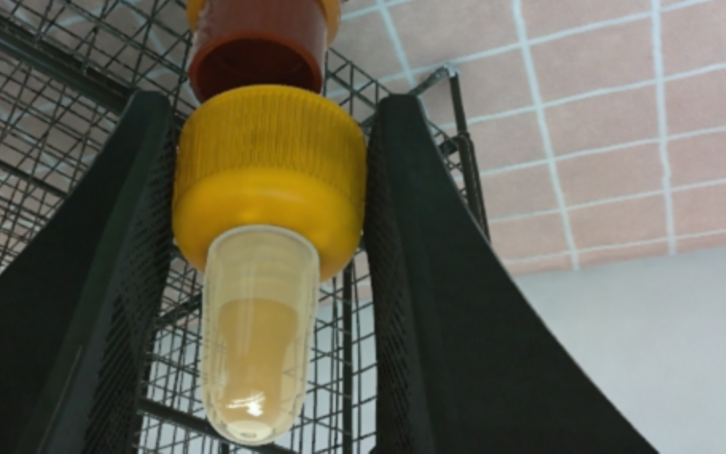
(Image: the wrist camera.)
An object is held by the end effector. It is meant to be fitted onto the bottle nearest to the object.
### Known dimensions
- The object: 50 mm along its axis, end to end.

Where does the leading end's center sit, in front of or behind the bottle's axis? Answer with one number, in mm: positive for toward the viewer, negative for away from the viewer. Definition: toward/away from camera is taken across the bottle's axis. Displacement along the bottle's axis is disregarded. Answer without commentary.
-4.6
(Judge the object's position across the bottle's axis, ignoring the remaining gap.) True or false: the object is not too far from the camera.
False
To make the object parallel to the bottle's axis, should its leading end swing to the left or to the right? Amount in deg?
0 degrees
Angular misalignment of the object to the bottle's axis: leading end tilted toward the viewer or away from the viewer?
Away
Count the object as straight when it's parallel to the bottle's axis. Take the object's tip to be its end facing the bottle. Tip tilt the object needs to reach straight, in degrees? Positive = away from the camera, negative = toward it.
-2°
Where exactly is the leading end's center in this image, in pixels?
(272, 152)
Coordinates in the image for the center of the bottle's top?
(255, 83)
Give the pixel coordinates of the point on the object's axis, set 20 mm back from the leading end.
(265, 247)
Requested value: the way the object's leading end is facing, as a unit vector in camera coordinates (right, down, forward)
[0.09, -0.72, 0.69]
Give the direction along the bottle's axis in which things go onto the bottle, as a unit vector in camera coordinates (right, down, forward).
[0.09, -0.75, 0.66]
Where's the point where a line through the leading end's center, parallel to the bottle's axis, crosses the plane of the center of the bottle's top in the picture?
(275, 103)
